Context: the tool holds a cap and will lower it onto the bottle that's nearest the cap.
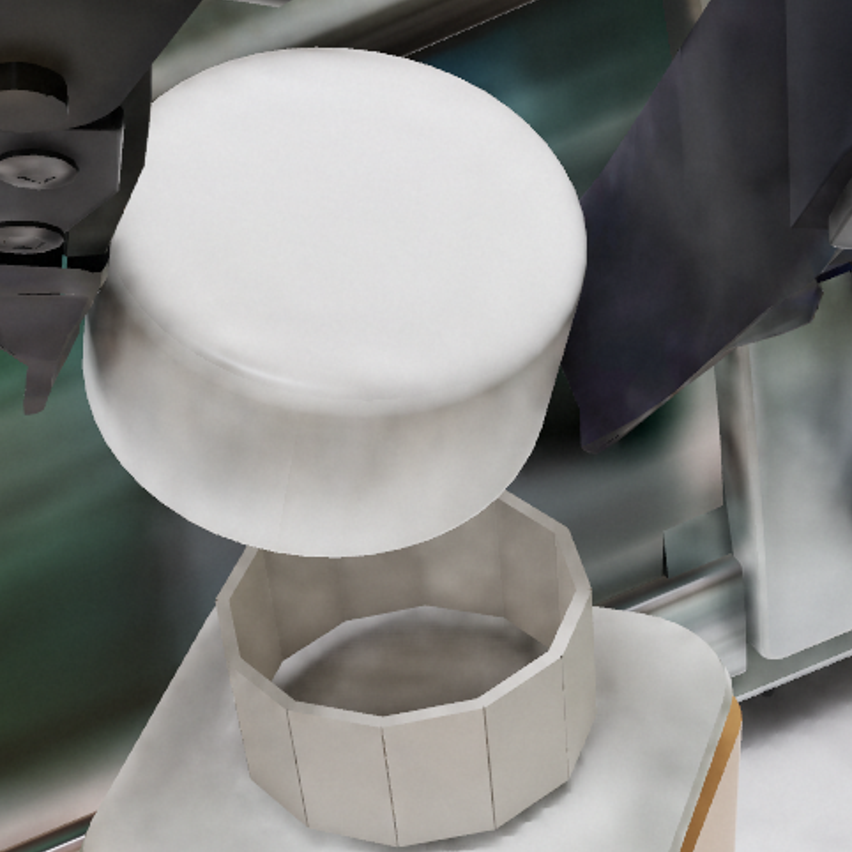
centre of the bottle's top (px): (398, 596)
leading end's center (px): (310, 378)
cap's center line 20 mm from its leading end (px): (345, 219)
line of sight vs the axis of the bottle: 48.4°
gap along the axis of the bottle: 27 mm
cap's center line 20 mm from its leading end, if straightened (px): (282, 188)
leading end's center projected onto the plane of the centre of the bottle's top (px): (343, 599)

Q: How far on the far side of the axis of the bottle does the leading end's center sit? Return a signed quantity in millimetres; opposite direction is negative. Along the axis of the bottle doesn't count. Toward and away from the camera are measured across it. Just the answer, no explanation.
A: 1

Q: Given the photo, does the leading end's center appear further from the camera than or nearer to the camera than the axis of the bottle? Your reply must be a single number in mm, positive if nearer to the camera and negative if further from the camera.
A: -1

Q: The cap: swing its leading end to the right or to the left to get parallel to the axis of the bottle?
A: right

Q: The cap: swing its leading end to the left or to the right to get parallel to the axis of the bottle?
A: right

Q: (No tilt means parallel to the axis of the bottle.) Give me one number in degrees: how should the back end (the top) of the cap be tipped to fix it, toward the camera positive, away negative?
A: -14.0°
